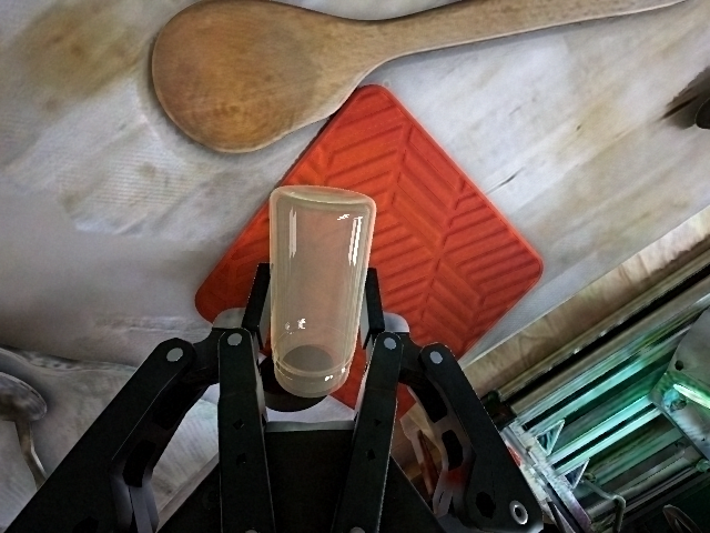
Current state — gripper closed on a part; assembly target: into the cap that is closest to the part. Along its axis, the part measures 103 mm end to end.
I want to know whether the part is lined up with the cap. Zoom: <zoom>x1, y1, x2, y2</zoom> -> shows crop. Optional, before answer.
<zoom>130, 70, 500, 440</zoom>
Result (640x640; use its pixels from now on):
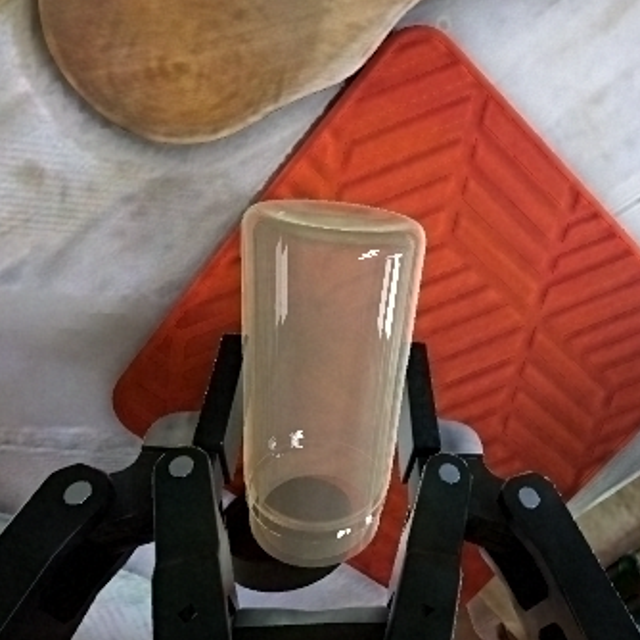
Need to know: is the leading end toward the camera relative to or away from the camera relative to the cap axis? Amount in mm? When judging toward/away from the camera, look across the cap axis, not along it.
11.6 mm toward
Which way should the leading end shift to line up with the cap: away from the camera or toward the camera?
Away
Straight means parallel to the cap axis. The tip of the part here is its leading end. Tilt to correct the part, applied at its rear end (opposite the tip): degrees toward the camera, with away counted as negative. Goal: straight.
-9°
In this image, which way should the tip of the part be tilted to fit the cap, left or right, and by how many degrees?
Right, 5 degrees
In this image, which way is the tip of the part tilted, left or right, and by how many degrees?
Left, 5 degrees
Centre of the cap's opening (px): (286, 514)
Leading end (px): (316, 512)
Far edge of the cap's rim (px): (285, 478)
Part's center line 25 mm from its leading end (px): (320, 455)
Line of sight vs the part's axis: 45°
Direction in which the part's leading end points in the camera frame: [-0.12, 0.90, 0.41]
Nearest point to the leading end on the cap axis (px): (284, 497)
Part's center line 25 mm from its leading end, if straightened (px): (312, 448)
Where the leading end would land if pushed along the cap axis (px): (317, 530)
